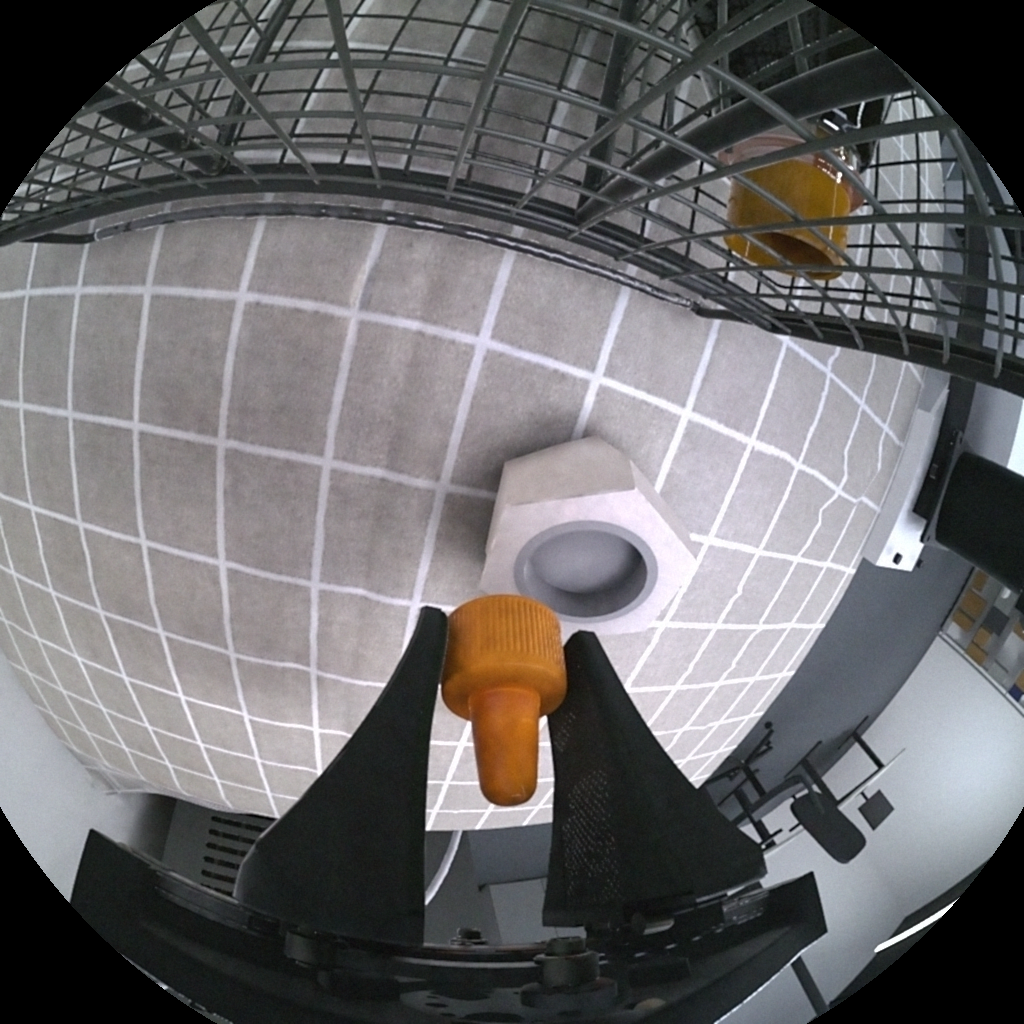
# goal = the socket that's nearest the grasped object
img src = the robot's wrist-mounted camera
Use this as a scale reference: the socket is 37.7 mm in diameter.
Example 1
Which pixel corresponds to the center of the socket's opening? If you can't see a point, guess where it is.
[585, 578]
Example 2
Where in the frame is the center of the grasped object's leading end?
[501, 636]
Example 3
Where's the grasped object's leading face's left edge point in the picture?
[441, 636]
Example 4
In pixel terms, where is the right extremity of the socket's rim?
[646, 582]
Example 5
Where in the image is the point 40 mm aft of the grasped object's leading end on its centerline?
[509, 778]
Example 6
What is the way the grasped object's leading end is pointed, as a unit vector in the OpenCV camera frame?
[-0.06, -0.52, 0.85]
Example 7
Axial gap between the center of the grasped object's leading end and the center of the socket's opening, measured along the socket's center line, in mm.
24.2 mm
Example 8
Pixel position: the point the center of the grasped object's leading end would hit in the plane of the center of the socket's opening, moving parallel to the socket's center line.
[513, 572]
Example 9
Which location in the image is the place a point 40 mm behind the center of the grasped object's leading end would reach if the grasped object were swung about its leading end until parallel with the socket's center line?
[472, 780]
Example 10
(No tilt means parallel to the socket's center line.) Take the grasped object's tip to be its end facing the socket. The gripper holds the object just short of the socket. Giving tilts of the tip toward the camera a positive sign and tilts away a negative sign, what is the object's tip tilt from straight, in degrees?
-5°
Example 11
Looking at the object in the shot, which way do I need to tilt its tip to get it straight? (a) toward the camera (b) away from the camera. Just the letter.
a
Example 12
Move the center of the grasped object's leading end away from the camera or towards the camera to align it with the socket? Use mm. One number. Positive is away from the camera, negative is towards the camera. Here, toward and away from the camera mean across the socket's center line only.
-0.5
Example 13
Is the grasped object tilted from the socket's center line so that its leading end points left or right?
left
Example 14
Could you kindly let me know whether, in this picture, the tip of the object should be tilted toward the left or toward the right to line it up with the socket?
The tip should be tilted toward the right.
